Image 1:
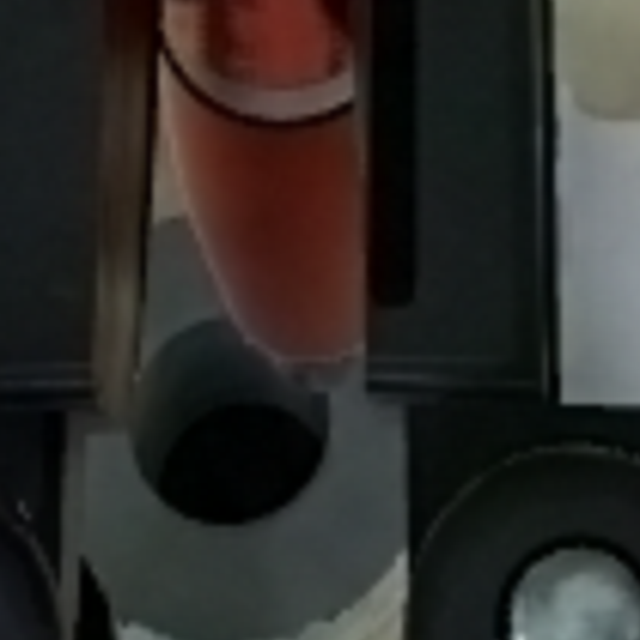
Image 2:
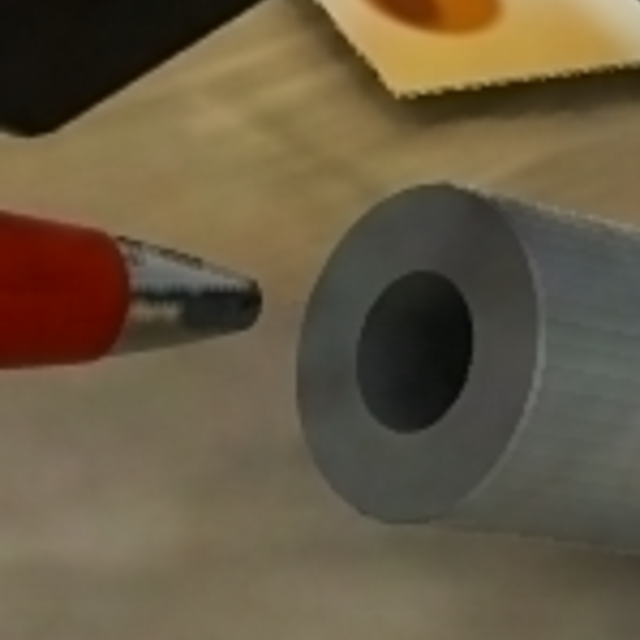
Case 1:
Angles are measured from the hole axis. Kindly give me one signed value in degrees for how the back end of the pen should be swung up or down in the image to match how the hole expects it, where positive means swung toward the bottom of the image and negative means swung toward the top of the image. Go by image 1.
+6°
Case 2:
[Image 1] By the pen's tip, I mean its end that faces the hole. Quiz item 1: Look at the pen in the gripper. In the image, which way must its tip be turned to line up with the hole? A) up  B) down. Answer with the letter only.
A
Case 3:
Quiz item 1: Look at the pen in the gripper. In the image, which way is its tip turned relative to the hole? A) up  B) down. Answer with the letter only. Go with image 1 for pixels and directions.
B
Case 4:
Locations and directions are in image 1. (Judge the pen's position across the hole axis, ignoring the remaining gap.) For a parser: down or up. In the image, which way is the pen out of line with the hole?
up
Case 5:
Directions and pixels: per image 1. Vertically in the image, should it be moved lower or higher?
Lower
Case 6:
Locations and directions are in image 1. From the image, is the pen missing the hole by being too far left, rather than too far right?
No
